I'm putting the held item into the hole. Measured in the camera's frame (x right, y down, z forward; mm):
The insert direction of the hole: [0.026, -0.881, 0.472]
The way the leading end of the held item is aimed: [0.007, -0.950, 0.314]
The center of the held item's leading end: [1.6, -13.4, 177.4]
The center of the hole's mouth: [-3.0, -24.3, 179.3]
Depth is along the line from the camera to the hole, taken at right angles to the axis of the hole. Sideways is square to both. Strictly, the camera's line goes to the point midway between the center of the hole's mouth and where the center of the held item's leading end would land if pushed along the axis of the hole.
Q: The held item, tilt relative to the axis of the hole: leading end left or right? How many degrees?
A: 1.2 deg left
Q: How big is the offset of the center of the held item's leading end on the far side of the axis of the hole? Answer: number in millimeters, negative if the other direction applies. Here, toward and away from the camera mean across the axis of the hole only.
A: +3
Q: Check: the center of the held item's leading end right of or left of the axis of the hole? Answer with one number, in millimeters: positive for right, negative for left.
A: +5
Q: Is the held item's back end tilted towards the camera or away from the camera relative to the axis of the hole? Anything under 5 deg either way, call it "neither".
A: Away
